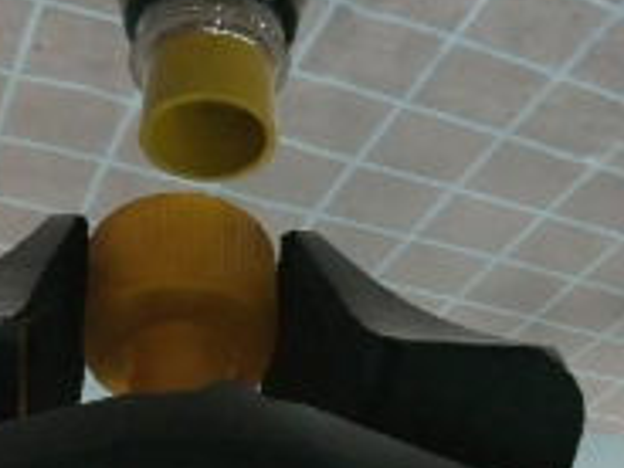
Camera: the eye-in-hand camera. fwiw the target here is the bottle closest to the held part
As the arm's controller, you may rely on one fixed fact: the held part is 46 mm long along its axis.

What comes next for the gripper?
Tilt the held part's tail end 12.8° to the far side, pivoting on its leading end. Move the held part 3.9 mm right and 4.5 mm to the far side. Then slide it straight on.
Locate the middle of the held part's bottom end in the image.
(180,263)
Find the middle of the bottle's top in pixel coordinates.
(207,139)
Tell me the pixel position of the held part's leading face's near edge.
(181,189)
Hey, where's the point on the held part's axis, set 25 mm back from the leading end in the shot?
(178,381)
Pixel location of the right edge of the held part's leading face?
(276,266)
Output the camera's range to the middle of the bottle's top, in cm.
20.0 cm
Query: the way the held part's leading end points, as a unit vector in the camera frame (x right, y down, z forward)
[-0.03, -0.69, 0.72]
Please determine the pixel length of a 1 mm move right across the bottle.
5.5
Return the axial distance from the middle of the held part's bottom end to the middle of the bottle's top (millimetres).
30.4 mm
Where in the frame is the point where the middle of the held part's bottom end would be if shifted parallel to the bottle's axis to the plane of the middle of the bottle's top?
(186,122)
